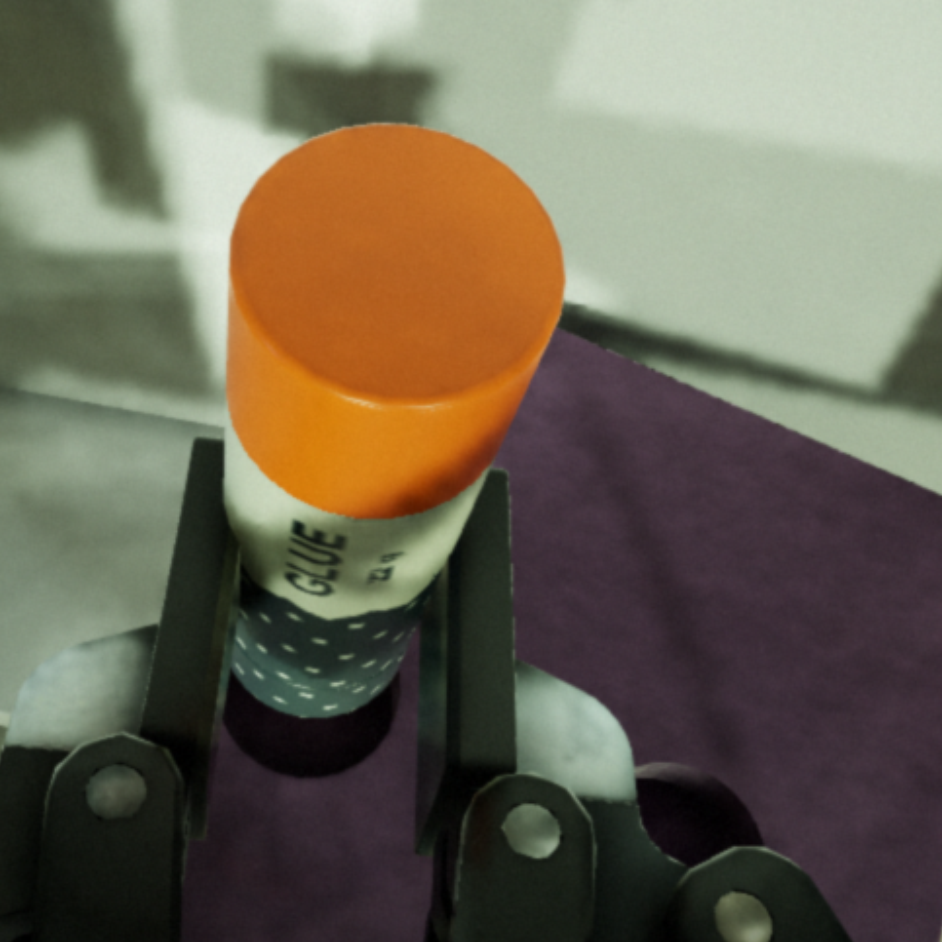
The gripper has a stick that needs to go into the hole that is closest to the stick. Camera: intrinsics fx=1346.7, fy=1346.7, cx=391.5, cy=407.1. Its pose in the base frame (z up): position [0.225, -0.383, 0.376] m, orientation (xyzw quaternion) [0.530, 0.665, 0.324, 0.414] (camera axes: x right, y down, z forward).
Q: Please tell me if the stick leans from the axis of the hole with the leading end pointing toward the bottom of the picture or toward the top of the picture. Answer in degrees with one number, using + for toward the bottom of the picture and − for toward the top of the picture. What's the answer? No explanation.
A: 1

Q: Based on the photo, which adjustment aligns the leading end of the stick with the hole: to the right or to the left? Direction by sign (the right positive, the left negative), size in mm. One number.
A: 0

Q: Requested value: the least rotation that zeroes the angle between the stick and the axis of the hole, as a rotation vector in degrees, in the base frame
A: [0, 1, 0]

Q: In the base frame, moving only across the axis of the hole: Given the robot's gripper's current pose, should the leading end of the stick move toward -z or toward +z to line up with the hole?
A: +z

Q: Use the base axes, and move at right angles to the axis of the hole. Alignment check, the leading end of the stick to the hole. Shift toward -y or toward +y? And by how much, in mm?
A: +y, 1 mm

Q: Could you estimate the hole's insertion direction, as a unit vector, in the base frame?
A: [1.00, 0.00, 0.00]

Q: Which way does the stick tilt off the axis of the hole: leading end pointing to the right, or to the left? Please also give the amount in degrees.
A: left, 1°

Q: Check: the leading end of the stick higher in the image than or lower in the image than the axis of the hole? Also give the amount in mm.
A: higher, 4 mm

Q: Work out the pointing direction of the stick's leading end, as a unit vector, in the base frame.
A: [1.00, -0.01, 0.01]
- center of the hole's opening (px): [308, 684]
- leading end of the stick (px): [315, 626]
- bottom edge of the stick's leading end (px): [312, 719]
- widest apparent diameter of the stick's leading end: 188 px
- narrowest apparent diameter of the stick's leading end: 180 px
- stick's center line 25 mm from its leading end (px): [326, 564]
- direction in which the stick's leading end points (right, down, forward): [-0.11, 0.45, 0.89]
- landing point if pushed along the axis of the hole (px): [309, 659]
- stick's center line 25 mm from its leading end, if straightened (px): [324, 566]
